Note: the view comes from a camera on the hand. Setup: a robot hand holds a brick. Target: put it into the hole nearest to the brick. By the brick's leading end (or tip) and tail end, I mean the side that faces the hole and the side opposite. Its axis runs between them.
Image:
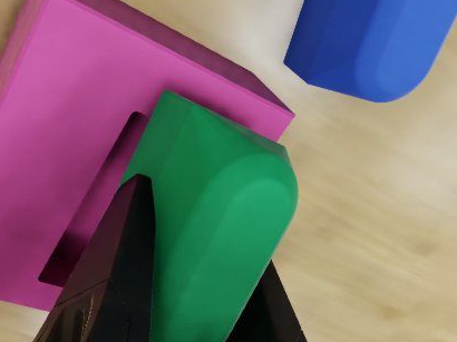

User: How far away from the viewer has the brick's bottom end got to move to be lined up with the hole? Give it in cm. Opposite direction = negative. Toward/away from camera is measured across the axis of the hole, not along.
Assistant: 0.66

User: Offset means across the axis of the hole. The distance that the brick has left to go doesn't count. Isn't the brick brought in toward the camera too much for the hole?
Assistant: Yes

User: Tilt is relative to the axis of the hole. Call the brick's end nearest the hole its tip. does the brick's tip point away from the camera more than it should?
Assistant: yes

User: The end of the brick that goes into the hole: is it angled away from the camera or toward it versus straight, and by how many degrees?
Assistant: Away from the camera, 7.5°

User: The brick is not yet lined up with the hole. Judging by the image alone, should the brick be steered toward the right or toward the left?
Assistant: Toward the left

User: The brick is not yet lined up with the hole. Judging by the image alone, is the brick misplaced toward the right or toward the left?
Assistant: Toward the right

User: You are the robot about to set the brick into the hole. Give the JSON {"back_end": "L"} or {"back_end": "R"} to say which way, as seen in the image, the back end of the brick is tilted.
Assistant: {"back_end": "R"}

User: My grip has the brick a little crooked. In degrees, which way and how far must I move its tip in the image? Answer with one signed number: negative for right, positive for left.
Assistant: -11.7°

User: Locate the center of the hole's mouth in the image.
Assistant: (129, 218)

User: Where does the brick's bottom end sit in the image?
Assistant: (160, 209)

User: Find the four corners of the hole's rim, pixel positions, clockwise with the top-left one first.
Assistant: (133, 109), (229, 152), (126, 304), (36, 280)

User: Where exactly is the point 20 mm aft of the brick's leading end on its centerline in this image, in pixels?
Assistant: (190, 239)

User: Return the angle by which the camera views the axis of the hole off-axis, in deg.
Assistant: 37.4

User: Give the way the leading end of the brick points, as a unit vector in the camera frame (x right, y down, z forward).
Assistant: [-0.36, -0.37, 0.86]

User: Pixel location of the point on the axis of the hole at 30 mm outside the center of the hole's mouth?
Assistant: (149, 283)

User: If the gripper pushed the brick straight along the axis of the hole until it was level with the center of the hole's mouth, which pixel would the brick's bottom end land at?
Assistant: (153, 192)
